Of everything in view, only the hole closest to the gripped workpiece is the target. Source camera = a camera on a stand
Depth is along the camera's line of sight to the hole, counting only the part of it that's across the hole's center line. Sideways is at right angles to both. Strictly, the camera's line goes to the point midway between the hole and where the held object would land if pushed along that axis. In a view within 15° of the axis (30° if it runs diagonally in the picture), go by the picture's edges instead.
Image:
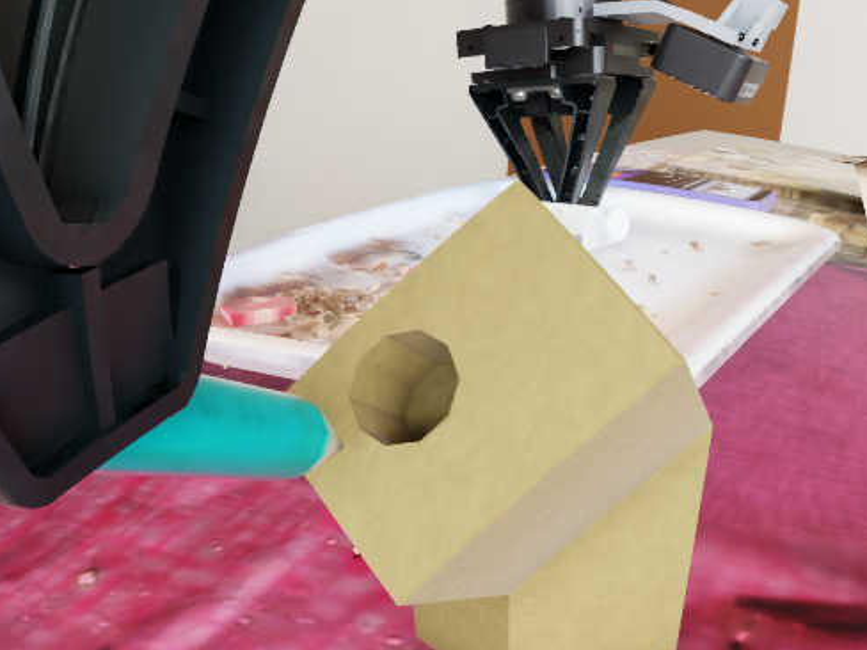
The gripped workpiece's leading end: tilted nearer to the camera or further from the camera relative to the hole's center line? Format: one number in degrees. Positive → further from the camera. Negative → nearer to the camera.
1.7

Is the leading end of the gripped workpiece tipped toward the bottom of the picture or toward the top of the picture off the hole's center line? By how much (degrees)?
up, 2.9°

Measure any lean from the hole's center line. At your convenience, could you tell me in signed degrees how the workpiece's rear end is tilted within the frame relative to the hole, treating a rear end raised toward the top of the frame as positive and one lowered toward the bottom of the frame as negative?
-2.9°

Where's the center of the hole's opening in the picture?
[402, 387]

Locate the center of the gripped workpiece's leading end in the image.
[339, 446]

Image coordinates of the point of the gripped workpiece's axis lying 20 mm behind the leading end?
[206, 428]

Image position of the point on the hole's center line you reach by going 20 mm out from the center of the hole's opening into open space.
[299, 339]

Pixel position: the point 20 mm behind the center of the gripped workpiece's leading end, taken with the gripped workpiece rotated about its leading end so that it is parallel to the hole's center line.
[204, 412]

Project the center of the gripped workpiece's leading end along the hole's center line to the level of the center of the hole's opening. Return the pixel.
[385, 458]
